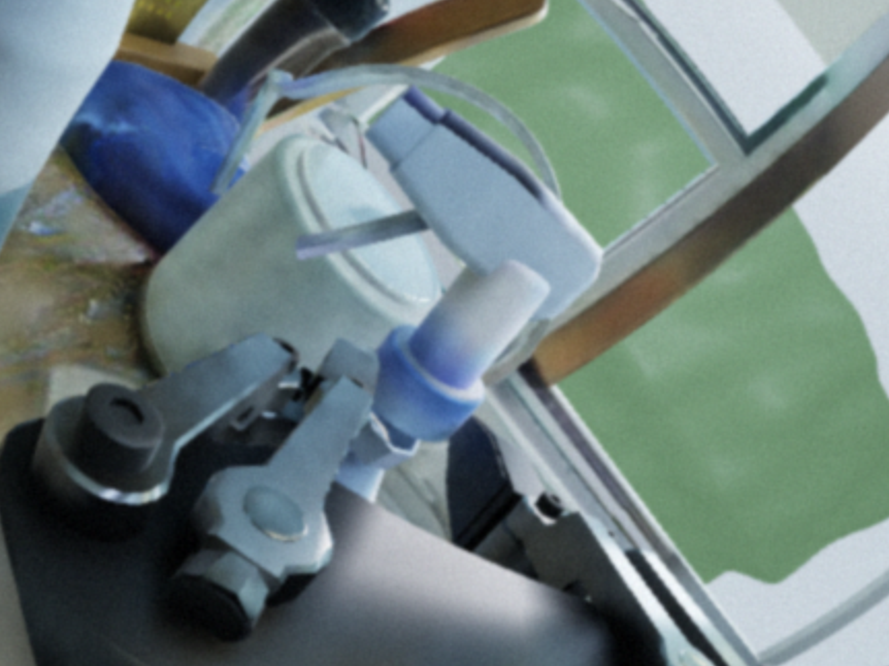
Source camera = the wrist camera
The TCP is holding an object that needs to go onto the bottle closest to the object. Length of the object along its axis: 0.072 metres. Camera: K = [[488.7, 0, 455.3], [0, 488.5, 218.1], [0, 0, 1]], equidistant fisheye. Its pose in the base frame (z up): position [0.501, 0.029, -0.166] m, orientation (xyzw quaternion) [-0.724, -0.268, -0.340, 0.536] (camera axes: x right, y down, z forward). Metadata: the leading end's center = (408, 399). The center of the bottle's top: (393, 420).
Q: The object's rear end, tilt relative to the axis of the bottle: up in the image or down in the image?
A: up

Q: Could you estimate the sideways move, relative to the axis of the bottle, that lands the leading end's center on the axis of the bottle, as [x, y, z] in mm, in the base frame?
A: [9.9, 12.0, 0.0]

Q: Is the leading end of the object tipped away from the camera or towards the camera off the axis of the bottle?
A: away

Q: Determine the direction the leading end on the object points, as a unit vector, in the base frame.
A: [0.26, -0.08, -0.96]

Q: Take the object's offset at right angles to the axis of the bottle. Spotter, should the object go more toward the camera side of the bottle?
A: No

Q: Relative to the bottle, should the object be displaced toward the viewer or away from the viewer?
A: Away from the viewer
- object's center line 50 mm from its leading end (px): (517, 267)
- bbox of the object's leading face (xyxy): [360, 360, 453, 442]

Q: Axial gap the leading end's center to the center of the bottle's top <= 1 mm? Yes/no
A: no
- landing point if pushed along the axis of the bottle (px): (366, 424)
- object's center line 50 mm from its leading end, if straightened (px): (553, 304)
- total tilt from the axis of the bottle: 16 deg
